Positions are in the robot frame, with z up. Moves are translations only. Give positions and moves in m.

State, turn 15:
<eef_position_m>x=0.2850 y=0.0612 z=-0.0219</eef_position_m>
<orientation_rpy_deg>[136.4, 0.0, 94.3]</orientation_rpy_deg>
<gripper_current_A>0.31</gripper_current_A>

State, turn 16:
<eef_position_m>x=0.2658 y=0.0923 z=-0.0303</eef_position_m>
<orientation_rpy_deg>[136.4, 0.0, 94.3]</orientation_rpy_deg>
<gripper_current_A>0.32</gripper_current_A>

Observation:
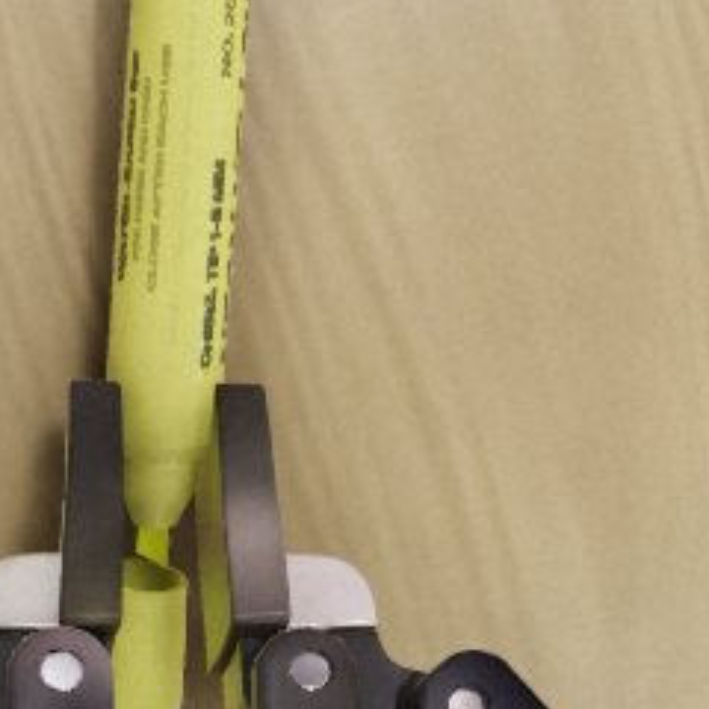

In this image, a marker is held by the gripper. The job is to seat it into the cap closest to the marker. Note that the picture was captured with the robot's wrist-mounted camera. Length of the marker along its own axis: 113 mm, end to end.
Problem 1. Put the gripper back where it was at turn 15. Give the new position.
x=0.2850 y=0.0612 z=-0.0219
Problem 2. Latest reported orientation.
[136.4, 0.0, 94.3]
